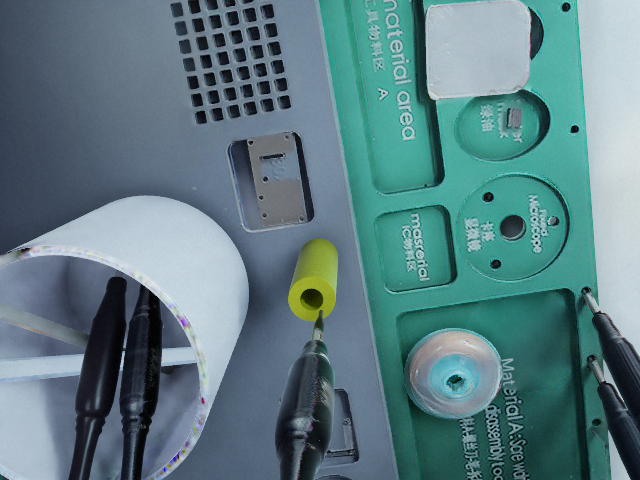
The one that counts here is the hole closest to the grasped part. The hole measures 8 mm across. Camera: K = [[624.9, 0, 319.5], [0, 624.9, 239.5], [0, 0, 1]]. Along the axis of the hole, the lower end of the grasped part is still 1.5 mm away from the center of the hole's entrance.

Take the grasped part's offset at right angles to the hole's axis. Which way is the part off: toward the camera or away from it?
Away from the camera, 2.9 mm.
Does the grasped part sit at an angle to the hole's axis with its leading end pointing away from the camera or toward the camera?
away
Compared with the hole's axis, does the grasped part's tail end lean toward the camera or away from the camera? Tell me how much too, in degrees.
2° toward
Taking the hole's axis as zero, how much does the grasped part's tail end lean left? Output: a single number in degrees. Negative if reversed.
1
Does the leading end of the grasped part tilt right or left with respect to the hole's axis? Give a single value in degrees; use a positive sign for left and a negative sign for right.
-1
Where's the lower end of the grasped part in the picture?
[321, 310]
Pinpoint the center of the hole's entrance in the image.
[311, 299]
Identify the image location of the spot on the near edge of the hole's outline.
[313, 288]
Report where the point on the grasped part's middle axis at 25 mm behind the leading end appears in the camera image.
[317, 337]
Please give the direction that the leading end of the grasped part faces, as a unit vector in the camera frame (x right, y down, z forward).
[0.05, -0.22, 0.97]
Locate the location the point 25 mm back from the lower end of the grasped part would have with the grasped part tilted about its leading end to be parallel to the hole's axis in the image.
[317, 340]
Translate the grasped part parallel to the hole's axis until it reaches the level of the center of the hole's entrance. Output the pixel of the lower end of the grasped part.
[321, 308]
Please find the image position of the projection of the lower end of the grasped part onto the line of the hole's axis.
[311, 301]
